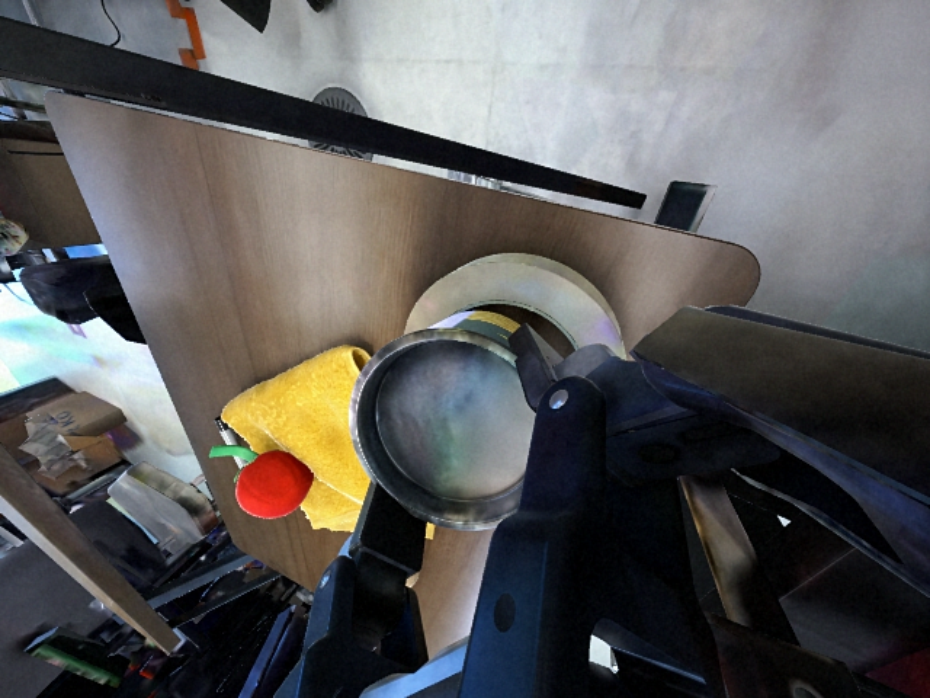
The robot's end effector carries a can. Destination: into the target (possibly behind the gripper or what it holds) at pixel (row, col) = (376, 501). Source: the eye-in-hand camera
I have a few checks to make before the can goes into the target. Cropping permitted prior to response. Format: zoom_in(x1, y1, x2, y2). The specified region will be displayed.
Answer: zoom_in(330, 170, 660, 500)
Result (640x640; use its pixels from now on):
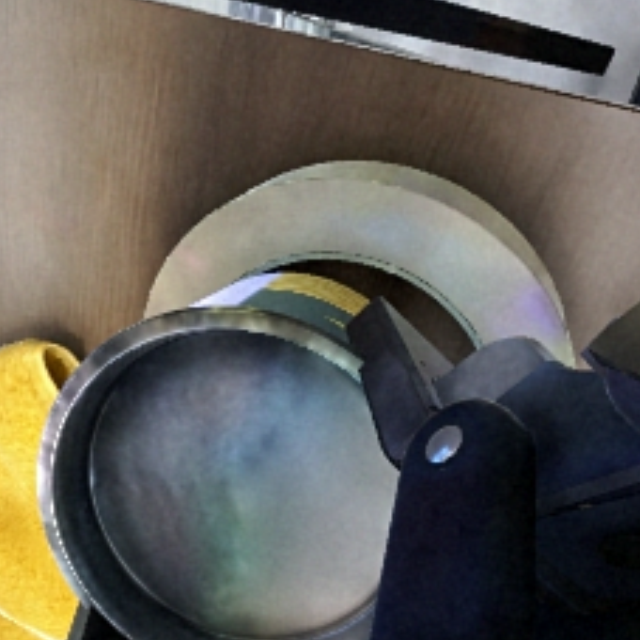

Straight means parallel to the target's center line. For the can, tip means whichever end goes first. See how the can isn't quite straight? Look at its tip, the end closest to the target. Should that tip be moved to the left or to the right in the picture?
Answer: Right

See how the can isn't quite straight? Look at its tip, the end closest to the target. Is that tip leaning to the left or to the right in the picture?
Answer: Left

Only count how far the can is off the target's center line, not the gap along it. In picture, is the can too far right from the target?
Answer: No

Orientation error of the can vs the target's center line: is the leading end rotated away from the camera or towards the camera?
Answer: away

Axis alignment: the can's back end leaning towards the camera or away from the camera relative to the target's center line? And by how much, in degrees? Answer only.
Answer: 15° towards
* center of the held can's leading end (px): (288, 401)
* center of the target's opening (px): (333, 399)
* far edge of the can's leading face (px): (240, 502)
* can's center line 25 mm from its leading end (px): (269, 440)
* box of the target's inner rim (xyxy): [199, 258, 490, 513]
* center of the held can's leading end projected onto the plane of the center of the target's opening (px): (300, 379)
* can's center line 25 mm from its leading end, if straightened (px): (253, 462)
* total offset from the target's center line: 9.9 mm
